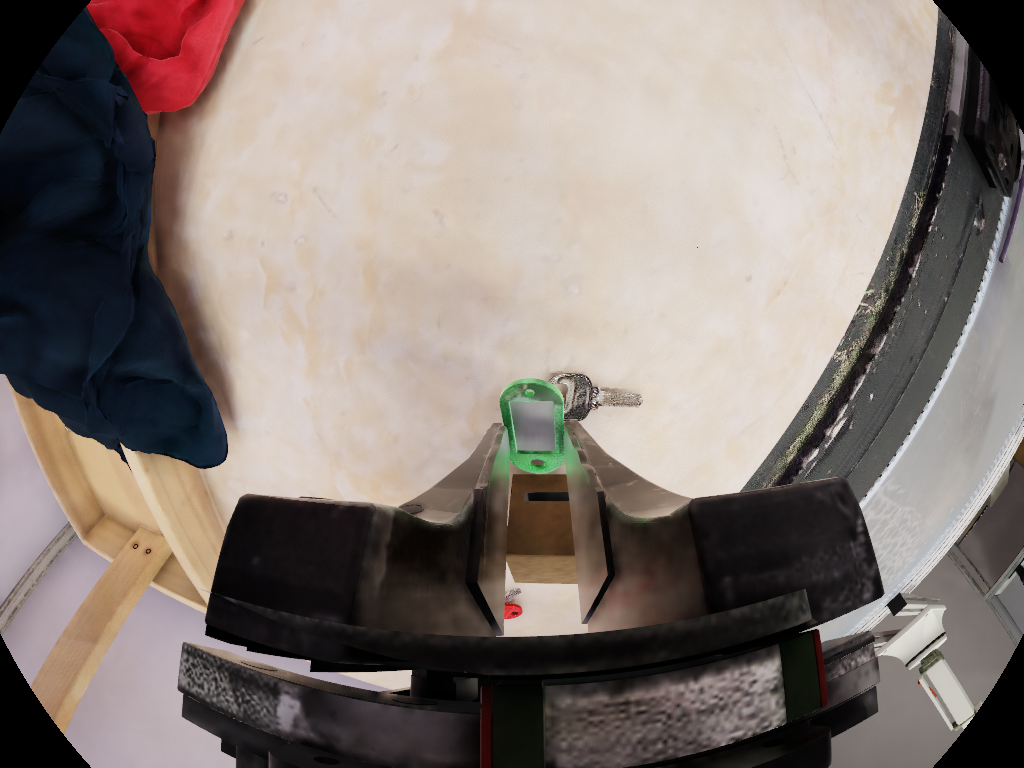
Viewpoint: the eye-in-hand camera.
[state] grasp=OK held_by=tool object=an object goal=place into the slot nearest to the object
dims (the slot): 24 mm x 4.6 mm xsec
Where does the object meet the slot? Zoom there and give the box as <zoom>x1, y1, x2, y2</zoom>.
<zoom>420, 350, 640, 570</zoom>
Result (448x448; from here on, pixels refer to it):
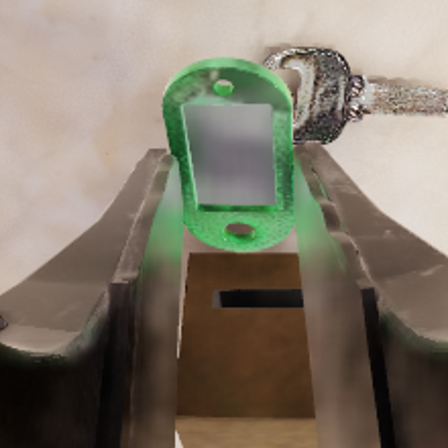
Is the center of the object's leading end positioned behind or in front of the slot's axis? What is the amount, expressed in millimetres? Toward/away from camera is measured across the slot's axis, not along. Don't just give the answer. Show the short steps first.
Leading end at (241, 247), slot at (273, 298)
Gap along the axis ≈ 16.1 mm
Pushed straight in, it lands at (245, 287)
Its miss has a component of 14.1 px away from the viewer
Scale that way ≈ 3.96 px/mm
Offset = 14.1 / 3.96 = 3.6 mm
So: behind, 3.6 mm
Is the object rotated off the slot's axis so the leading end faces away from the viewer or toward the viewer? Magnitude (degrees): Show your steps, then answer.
If it were straight, the object would be seen about 33° from end-on
It's seen about 37° from end-on
Its rear end leans 37 - 33 = 4° away from the viewer, so its leading end points toward the viewer
So: toward, 4 degrees
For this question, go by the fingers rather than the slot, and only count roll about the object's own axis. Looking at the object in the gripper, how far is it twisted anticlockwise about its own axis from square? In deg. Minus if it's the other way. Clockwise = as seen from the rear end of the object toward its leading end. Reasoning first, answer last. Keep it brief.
Across its leading end, its midline runs from (215, 247) to (267, 248)
Square in the fingers, that would run from (215, 249) to (267, 245)
So it's rolled about 7° clockwise
So: -7
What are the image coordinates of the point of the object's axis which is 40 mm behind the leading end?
(226, 102)
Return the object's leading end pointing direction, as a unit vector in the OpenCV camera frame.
[0.11, 0.76, 0.64]
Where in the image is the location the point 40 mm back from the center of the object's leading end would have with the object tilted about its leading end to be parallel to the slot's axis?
(225, 115)
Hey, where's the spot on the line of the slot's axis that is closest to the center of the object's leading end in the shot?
(271, 259)
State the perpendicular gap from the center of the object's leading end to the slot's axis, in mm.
6.7 mm
